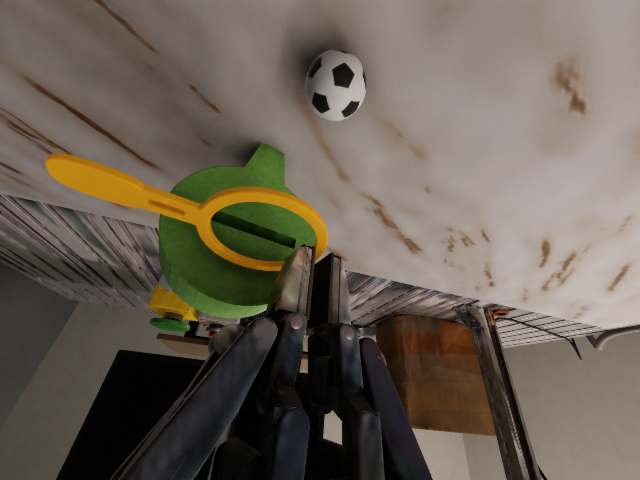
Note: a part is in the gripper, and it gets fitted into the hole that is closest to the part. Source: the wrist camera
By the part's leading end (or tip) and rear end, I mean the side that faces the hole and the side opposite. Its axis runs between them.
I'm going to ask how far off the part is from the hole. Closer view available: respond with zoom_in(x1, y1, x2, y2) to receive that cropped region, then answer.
zoom_in(110, 110, 350, 350)
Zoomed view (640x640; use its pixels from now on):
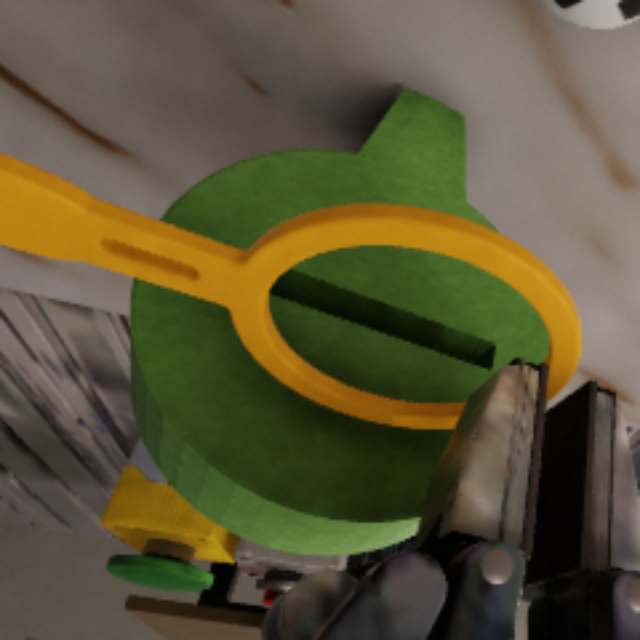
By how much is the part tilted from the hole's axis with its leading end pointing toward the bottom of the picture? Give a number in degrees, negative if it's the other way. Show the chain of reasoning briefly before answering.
Leading end at [362, 412]
50 mm back along its center line: [452, 278]
If it were straight, that would be at [446, 299]
The difference has a component of 23.3 px toward the top of the picture
At about 5.23 px/mm, that's 23.3 / 5.23 = 4.5 mm
Its rear end leans asin(4.5 / 50) = 5° that way, so its leading end points toward the bottom of the picture
So: 5
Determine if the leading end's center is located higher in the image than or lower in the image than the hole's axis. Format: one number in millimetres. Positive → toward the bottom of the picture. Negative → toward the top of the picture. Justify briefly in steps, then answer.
Leading end at [362, 412], hole at [374, 314]
Gap along the axis ≈ 3.0 mm
Pushed straight in, it lands at [358, 417]
Its miss has a component of 103.2 px toward the bottom of the picture
Scale that way ≈ 3.94 px/mm
Offset = 103.2 / 3.94 = 26.2 mm
So: 26.2
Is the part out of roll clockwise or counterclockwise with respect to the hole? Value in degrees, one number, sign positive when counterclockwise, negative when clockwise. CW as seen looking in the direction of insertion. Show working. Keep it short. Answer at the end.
Across its leading end, its midline runs from [318, 399] to [404, 423]
Matched to the hole, that would run from [318, 399] to [404, 424]
So it's rolled about 1° counterclockwise
So: 1
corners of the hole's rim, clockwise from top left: [242, 251], [496, 343], [492, 371], [229, 280]
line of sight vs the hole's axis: 33°
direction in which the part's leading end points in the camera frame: [-0.50, 0.50, 0.71]
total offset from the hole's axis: 26.2 mm
